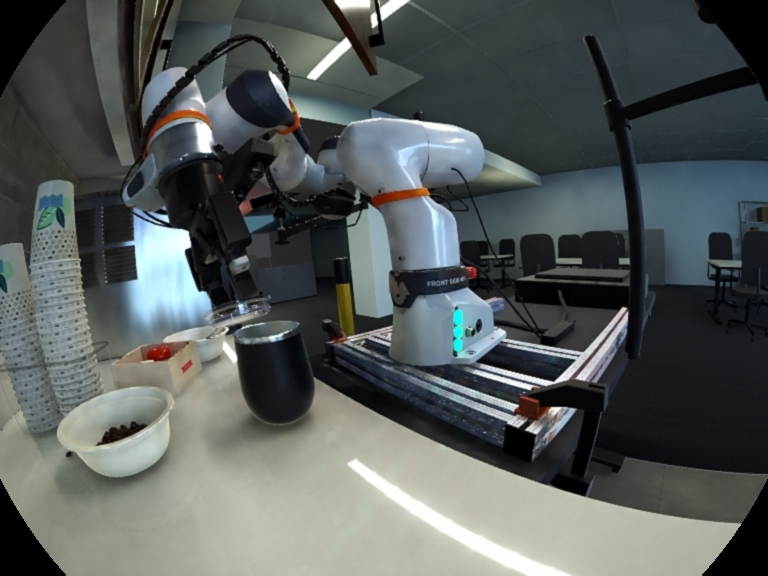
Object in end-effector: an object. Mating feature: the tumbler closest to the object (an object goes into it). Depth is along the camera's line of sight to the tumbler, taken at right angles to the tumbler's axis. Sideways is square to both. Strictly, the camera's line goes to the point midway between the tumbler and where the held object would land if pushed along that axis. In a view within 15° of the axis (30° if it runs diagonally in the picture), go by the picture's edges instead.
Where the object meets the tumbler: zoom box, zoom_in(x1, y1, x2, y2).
zoom_in(150, 270, 320, 440)
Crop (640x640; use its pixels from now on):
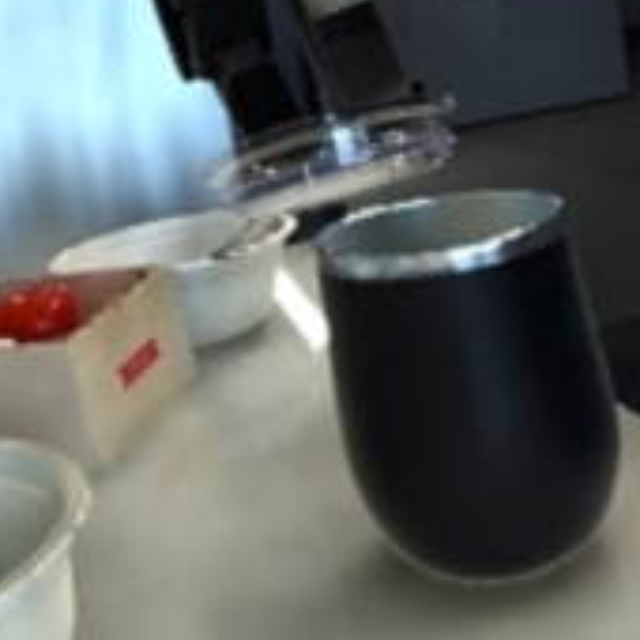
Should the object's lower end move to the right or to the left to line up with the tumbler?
right
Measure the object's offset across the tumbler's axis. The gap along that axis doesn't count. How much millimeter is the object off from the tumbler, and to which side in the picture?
26.8 mm to the left
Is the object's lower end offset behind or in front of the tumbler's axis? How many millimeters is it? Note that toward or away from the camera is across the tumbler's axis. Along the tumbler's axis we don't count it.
Unclear from this view: probably between 15.0 mm in front and 7.0 mm behind. A closer look or another angle would help.
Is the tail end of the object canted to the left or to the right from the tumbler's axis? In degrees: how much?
left, 7°
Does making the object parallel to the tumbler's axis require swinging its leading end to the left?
yes
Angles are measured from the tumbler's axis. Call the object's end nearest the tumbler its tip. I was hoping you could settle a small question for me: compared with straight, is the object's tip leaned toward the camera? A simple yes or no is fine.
Yes
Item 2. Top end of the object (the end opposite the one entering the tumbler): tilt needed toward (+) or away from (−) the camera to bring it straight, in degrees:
14°
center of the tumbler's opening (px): (438, 220)
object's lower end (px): (343, 191)
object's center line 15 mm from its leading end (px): (329, 141)
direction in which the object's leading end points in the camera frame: [0.32, 0.95, -0.04]
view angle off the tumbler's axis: 78°
